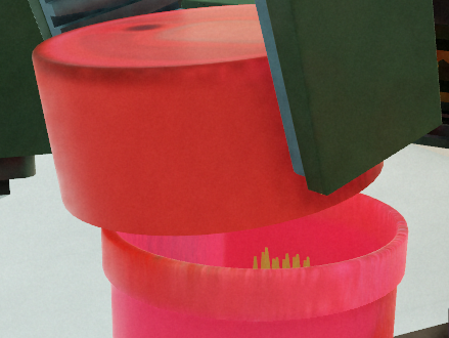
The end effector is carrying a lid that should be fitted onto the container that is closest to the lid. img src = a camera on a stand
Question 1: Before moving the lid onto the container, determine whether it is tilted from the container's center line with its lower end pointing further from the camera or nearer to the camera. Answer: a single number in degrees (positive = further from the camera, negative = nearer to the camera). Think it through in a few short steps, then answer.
If it were straight, the lid would be seen about 75° from end-on
It's seen about 71° from end-on
Its tail end leans 75 - 71 = 4° nearer to the camera, so its lower end points further from the camera
=> 4
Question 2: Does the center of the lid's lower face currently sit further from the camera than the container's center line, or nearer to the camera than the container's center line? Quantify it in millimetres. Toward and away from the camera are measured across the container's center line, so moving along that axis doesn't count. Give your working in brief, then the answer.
Lower end at (227, 169), container at (259, 216)
Gap along the axis ≈ 5.9 mm
Pushed straight on, it lands at (227, 203)
Its miss has a component of 11.8 px further from the camera
Scale that way ≈ 1.86 px/mm
Offset = 11.8 / 1.86 = 6.3 mm
=> Further, 6.3 mm
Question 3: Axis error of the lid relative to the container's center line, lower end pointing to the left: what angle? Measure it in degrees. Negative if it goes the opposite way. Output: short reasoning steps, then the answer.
Lower end at (227, 169)
20 mm back along its center line: (210, 46)
If it were straight, that would be at (228, 44)
The difference has a component of 18.3 px to the left
At about 6.62 px/mm, that's 18.3 / 6.62 = 2.8 mm
Its tail end leans asin(2.8 / 20) = 8° that way, so its lower end points to the right
=> -8
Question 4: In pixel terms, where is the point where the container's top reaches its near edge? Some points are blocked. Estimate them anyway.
(262, 273)
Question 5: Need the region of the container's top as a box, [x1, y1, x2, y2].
[101, 176, 407, 273]
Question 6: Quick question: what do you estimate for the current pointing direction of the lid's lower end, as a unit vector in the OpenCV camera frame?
[0.05, 0.91, 0.41]
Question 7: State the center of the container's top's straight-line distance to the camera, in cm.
12.7 cm
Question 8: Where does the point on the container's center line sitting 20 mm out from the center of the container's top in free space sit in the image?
(262, 90)
